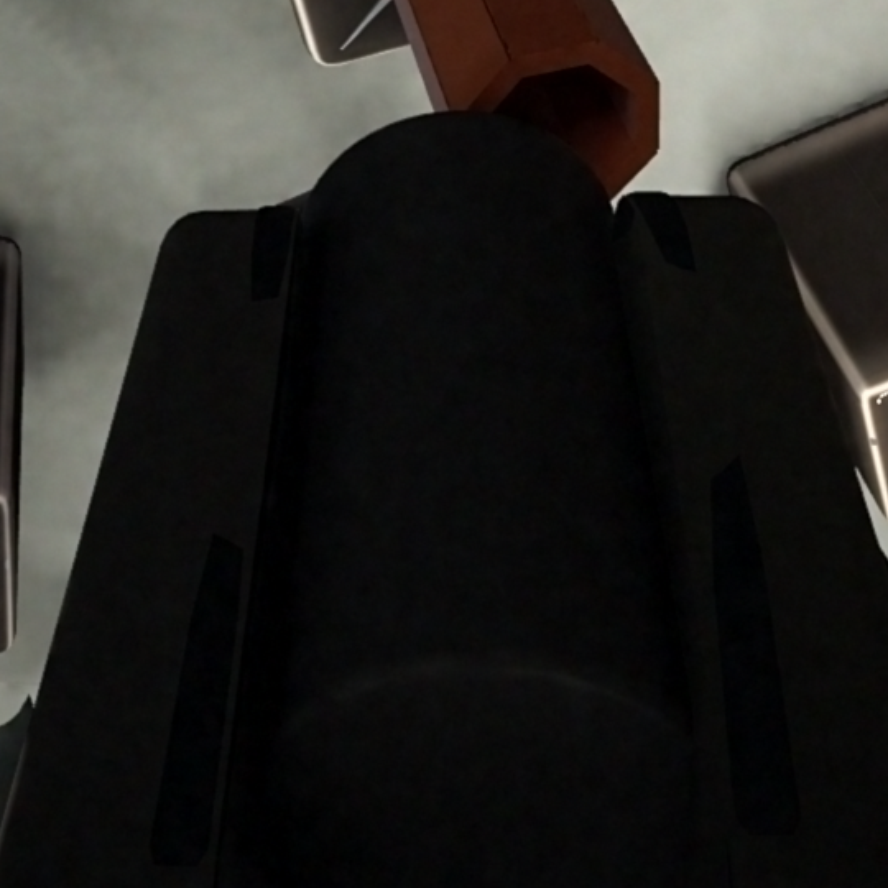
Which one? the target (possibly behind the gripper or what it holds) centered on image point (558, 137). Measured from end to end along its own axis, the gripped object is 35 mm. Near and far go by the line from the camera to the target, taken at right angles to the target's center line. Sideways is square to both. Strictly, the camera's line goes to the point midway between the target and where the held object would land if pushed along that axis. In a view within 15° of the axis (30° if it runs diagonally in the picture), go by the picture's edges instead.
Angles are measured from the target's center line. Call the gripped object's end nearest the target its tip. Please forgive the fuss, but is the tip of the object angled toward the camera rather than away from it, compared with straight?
No
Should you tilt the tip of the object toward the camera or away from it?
toward
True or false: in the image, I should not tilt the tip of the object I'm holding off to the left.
False
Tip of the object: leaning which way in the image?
Right
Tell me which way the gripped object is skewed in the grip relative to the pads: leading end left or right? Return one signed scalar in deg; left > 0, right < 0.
+0.8
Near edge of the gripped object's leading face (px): (402, 116)
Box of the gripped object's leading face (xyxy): [297, 108, 617, 373]
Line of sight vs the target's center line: 38.1°
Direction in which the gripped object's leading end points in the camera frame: [0.02, -0.59, 0.80]
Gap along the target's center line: 8 mm
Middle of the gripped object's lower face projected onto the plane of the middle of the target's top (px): (426, 159)
